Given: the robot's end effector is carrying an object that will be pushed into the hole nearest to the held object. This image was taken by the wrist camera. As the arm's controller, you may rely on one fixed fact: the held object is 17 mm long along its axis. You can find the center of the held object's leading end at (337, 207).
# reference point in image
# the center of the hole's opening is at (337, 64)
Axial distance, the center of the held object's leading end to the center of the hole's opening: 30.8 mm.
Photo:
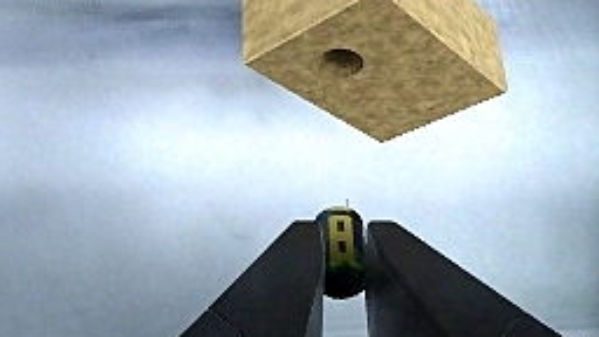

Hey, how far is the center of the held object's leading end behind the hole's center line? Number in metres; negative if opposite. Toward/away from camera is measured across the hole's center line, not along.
-0.0026

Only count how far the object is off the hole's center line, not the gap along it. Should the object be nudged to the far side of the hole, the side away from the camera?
Yes

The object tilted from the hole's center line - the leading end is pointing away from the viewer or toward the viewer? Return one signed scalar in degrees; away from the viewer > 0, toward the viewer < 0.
26

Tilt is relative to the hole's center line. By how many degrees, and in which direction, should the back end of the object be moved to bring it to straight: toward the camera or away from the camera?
26°, away from the camera

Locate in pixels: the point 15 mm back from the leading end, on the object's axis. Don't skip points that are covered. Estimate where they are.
(340, 271)

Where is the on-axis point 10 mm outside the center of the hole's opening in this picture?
(340, 109)

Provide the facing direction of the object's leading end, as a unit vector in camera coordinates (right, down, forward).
[0.01, -0.61, 0.79]

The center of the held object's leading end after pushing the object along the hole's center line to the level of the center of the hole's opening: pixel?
(327, 57)

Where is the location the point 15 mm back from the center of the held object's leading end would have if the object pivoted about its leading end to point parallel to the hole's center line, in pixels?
(342, 293)
